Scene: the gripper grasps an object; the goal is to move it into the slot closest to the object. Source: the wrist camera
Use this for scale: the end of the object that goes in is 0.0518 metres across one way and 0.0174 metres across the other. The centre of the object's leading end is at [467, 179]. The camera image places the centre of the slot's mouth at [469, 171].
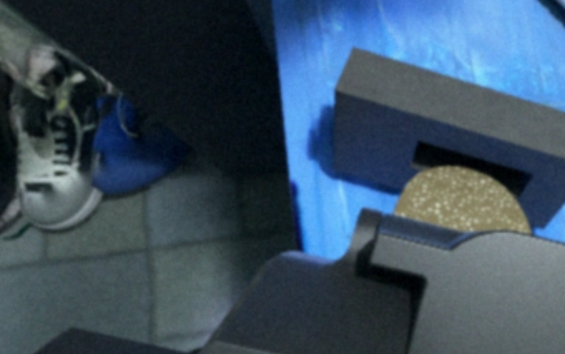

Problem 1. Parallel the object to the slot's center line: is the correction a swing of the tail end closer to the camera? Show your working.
If it were straight, the object would be seen about 55° from end-on
It's seen about 51° from end-on
Its tail end leans 55 - 51 = 4° closer to the camera, so its leading end points farther from the camera
So: No
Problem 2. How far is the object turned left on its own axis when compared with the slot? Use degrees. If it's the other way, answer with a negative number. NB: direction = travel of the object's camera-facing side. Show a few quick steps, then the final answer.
Across its leading end, its midline runs from [448, 173] to [487, 184]
Matched to the slot, that would run from [448, 173] to [487, 184]
So it's rolled about 0°
So: 0
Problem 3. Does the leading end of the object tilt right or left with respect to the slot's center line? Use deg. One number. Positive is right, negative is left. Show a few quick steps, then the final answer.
Leading end at [467, 179]
20 mm back along its center line: [461, 212]
If it were straight, that would be at [460, 213]
The difference has a component of 0.1 px right
At about 2.17 px/mm, that's 0.1 / 2.17 = 0.0 mm
Its tail end leans asin(0.0 / 20) = 0° that way
So: 0
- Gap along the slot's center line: 3.9 mm
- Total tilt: 4°
